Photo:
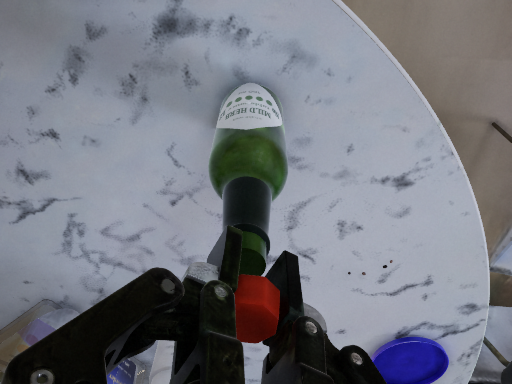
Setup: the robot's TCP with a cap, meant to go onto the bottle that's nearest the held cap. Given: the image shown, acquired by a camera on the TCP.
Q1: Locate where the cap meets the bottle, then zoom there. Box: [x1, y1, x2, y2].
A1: [170, 200, 300, 330]
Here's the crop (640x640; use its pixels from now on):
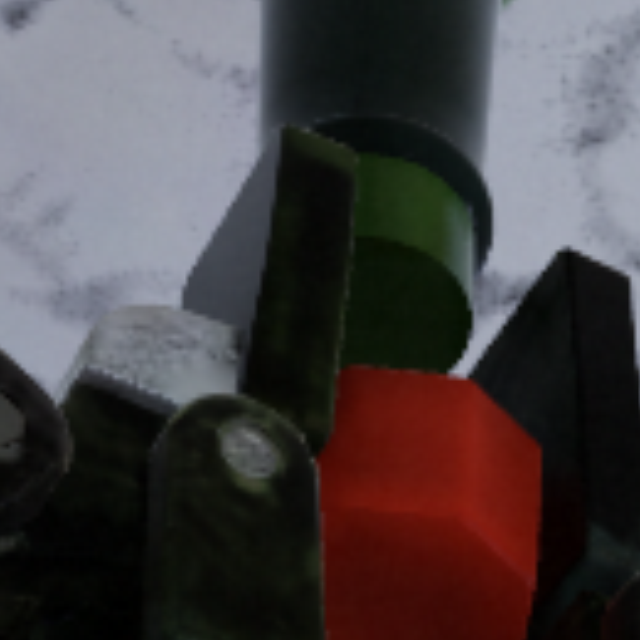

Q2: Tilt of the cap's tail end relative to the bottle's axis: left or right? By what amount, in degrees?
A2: 1° left

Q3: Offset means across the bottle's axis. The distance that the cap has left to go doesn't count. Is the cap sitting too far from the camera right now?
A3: No

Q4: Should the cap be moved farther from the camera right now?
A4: Yes

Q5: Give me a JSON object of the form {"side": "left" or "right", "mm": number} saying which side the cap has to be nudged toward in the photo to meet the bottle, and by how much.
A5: {"side": "left", "mm": 3.2}

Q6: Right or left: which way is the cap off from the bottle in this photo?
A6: It's off to the right.

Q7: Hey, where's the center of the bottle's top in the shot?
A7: x=361, y=322

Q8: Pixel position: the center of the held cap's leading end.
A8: x=393, y=473

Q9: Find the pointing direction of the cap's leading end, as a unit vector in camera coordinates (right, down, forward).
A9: [0.03, -0.53, 0.84]

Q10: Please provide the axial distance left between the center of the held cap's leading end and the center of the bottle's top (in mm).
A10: 20.0

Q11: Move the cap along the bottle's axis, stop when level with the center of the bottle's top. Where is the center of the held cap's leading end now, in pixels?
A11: x=398, y=308

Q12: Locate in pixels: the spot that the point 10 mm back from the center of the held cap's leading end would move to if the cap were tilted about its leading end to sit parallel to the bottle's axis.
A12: x=390, y=568

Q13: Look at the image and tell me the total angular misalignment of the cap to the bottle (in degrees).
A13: 1

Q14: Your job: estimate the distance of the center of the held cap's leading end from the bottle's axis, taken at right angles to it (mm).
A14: 3.7
